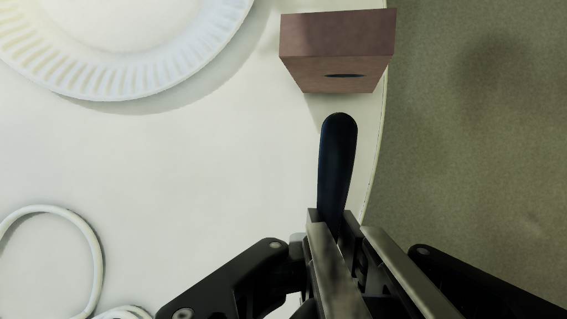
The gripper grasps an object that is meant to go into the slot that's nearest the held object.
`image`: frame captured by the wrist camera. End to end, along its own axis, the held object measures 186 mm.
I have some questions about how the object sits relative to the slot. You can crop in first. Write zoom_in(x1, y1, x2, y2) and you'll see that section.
zoom_in(260, 59, 520, 319)
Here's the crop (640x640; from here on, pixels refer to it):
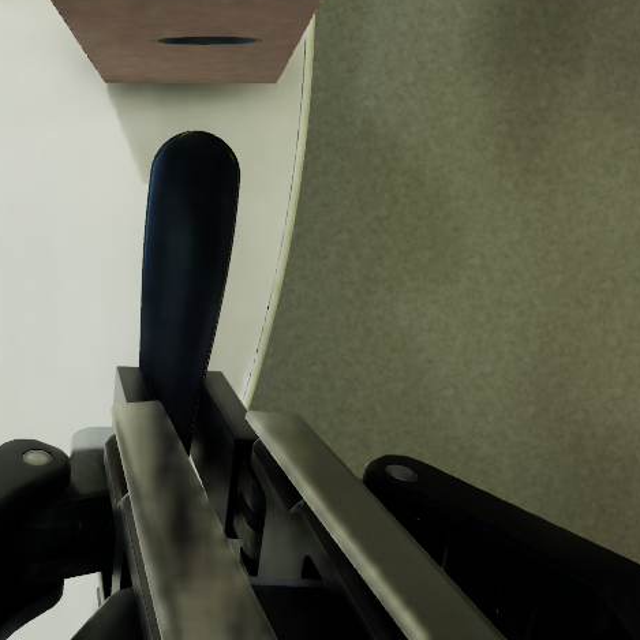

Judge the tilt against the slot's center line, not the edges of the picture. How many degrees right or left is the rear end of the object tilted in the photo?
3° left.

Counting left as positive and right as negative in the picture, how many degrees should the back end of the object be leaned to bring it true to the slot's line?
-3°

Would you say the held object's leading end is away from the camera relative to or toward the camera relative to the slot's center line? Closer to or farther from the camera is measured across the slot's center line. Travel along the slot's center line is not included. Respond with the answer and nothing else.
Toward

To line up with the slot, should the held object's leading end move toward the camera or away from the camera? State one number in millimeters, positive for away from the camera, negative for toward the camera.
+10.6

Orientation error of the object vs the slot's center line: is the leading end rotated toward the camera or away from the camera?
Toward

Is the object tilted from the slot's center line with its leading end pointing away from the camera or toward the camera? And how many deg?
10° toward
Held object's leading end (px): [198, 130]
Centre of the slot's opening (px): [205, 40]
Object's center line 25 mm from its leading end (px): [187, 240]
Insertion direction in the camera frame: [0.05, -1.00, -0.04]
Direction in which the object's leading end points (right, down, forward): [0.06, -0.98, -0.21]
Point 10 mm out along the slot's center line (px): [203, 83]

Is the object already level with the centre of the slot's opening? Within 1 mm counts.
No
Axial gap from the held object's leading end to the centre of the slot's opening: 22.6 mm
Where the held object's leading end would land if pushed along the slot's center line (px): [204, 27]
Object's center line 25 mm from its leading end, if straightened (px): [192, 242]
